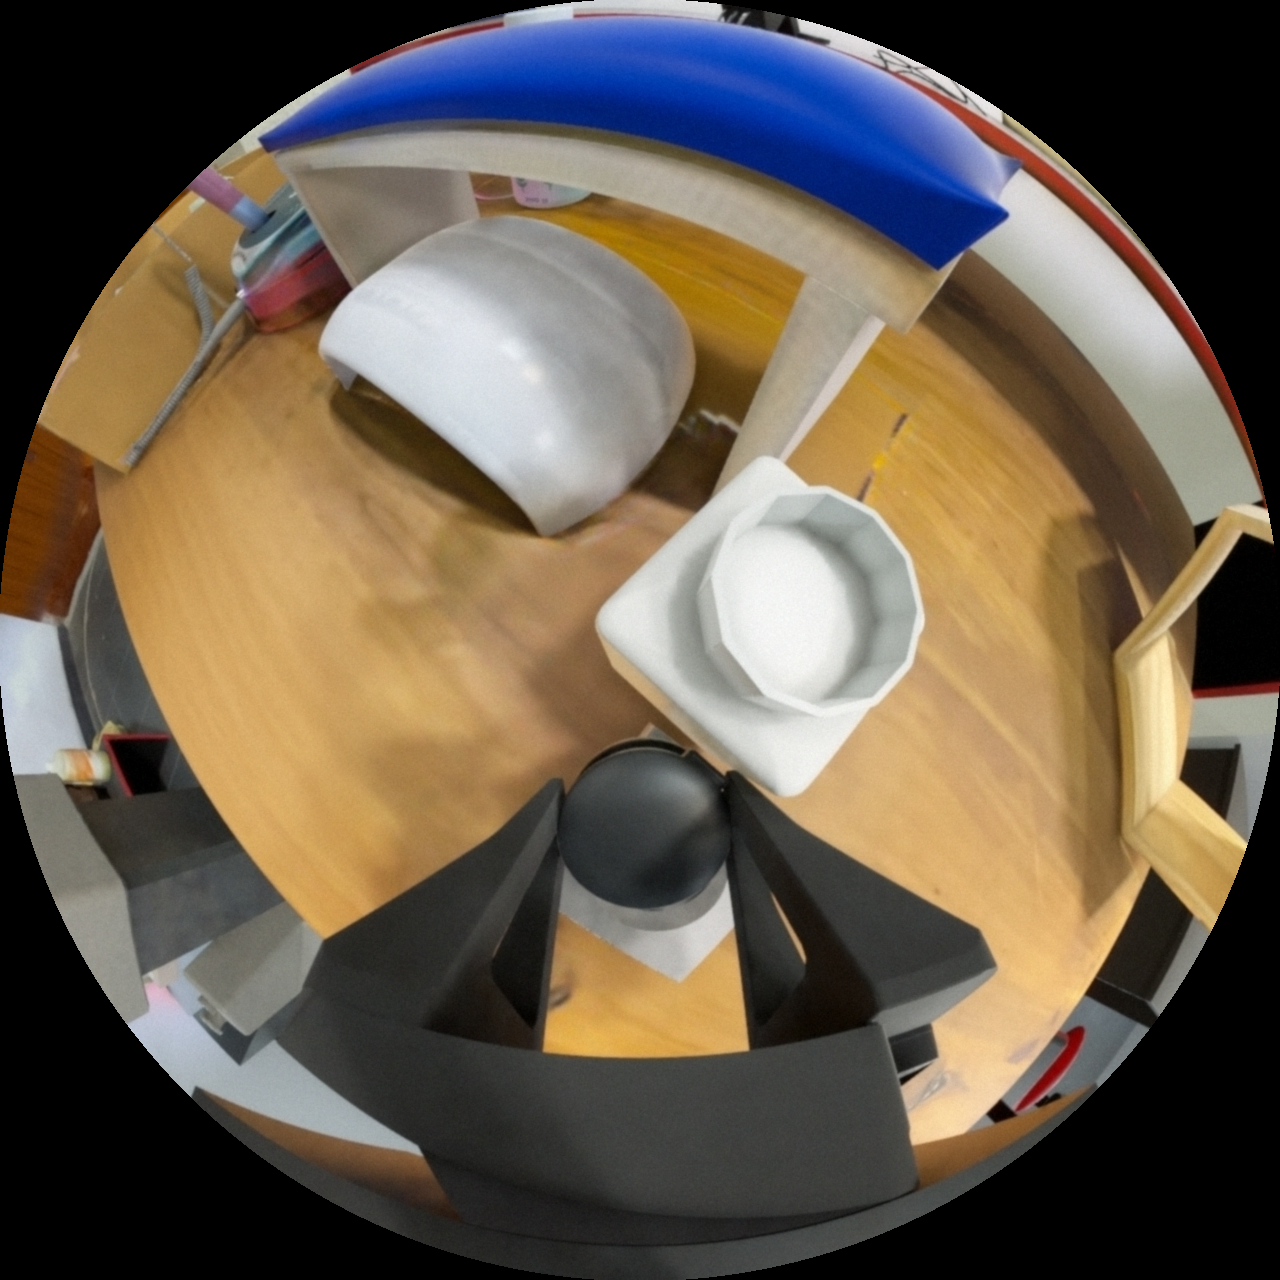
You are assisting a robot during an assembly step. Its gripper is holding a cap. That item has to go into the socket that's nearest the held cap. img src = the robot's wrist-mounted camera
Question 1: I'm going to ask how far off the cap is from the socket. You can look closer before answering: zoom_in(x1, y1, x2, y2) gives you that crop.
zoom_in(430, 590, 840, 1000)
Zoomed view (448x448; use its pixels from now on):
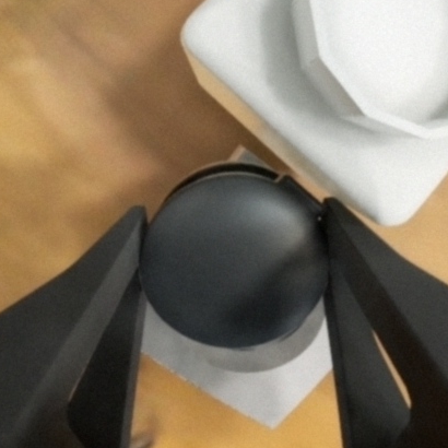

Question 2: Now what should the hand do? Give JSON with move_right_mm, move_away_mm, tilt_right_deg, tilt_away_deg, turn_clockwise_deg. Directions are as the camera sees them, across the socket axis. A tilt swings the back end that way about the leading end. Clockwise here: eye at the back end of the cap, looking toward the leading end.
{"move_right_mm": 0.1, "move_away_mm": 25.7, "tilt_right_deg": 0, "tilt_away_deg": 0, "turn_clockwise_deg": 0}

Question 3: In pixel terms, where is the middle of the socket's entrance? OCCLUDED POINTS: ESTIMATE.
[250, 310]

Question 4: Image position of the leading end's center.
[234, 235]

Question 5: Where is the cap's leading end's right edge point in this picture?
[310, 218]

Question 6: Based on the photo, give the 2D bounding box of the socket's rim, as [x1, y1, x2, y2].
[173, 241, 325, 373]

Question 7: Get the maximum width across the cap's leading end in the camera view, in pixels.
156

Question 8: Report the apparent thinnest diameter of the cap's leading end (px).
145

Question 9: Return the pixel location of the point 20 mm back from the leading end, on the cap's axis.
[238, 254]

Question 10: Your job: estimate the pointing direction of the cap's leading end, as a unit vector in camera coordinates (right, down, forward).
[-0.04, 0.14, 0.99]

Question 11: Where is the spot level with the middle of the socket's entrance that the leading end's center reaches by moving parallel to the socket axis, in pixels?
[233, 232]

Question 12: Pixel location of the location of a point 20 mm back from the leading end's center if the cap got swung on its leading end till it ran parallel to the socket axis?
[238, 254]
